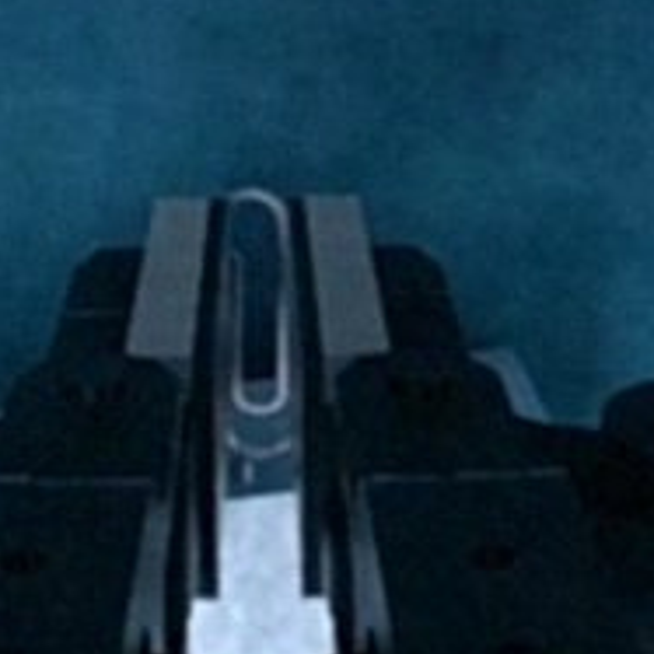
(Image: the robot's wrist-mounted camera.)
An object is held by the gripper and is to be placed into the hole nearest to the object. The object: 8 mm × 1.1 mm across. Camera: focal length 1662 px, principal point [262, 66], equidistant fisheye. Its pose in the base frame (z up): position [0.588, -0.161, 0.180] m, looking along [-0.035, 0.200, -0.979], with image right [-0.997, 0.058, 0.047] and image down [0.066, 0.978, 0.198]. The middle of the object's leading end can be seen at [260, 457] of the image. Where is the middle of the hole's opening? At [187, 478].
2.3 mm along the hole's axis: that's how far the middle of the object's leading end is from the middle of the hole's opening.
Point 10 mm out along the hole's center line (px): [174, 389]
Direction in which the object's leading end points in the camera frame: [0.01, 0.98, 0.18]
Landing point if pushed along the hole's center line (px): [262, 477]
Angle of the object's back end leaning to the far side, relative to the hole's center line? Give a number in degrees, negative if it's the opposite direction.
+1
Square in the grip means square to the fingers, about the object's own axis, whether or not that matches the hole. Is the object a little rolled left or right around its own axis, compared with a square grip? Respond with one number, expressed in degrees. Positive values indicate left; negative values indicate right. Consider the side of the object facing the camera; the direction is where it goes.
+7
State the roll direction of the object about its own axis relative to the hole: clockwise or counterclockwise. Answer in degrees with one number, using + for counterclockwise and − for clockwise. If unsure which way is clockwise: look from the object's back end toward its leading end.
-10
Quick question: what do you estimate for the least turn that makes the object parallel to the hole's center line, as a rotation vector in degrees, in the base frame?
[-1, 0, 6]
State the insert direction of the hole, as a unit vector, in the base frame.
[-0.05, 1.00, 0.00]
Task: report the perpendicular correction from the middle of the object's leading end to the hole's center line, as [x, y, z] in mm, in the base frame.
[7.7, 0.4, -2.0]
